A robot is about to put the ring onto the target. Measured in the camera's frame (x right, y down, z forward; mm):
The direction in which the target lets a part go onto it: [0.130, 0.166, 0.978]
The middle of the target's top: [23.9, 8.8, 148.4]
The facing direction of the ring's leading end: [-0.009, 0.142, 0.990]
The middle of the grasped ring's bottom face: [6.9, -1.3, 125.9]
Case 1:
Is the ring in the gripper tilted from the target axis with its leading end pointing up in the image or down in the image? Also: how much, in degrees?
up, 1°
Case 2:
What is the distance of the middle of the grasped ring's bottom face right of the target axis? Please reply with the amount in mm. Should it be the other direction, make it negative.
-13.8
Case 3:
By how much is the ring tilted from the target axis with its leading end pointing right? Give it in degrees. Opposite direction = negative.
-8
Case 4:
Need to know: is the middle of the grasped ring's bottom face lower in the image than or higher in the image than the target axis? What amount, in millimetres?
higher, 6.2 mm
